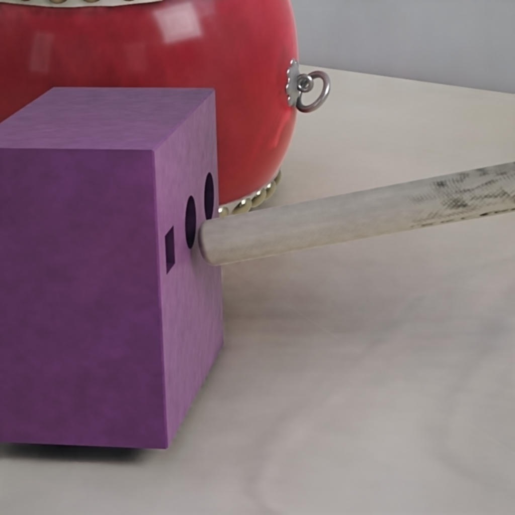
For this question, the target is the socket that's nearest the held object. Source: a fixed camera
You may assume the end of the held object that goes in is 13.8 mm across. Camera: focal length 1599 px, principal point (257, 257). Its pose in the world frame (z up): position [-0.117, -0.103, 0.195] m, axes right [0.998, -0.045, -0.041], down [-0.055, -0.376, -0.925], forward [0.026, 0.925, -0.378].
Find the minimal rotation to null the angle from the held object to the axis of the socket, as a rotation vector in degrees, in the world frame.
[3, 12, 2]
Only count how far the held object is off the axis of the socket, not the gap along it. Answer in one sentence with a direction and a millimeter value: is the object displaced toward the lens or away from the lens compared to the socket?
It is displaced 3.7 mm away from the lens.
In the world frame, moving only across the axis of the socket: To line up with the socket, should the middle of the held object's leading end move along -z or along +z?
+z
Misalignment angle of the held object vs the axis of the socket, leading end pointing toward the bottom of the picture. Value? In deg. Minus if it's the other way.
11
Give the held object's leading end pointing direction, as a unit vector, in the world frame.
[-0.95, 0.23, -0.22]
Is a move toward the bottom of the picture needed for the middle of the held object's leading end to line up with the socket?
No
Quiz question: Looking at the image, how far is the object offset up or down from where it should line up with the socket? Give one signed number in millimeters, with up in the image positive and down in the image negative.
-6.4 mm
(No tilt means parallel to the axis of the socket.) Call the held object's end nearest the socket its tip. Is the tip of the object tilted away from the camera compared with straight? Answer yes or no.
yes
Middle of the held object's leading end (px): (203, 244)
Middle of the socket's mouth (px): (190, 222)
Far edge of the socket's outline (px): (196, 222)
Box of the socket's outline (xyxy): [185, 195, 196, 248]
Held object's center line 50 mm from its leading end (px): (367, 213)
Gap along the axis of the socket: 3.1 mm
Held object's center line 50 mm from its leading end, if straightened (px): (373, 248)
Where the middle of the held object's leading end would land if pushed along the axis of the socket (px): (192, 244)
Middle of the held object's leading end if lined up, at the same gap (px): (201, 222)
